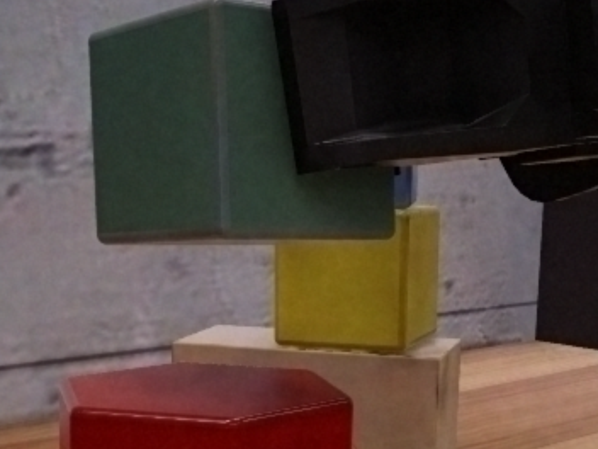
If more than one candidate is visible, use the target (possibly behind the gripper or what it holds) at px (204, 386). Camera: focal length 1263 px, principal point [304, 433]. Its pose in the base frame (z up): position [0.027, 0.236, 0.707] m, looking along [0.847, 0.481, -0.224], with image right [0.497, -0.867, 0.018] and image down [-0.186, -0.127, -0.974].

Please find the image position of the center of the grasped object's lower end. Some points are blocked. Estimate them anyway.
[244, 243]
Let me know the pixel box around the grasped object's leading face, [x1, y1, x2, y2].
[93, 239, 399, 245]
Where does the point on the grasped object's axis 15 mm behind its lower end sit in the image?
[242, 128]
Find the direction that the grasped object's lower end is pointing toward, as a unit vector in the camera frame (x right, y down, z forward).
[0.01, 0.99, 0.13]
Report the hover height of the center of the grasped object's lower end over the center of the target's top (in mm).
19.8 mm
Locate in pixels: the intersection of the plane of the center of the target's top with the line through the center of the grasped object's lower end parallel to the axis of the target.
[243, 388]
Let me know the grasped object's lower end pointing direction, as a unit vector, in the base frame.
[-0.07, -0.07, -0.99]
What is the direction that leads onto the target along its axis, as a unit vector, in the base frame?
[0.00, 0.00, -1.00]
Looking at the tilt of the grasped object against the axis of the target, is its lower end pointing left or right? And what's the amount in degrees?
right, 1 degree
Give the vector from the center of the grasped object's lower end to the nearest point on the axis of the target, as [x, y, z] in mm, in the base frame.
[-2.2, 5.1, 0.0]
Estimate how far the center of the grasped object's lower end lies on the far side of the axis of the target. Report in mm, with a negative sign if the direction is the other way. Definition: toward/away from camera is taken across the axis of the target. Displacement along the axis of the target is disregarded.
-1.0
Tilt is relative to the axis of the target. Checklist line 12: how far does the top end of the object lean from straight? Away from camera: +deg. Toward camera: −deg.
6°
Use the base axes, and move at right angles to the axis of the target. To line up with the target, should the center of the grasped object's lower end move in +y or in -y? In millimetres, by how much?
+y, 5.1 mm
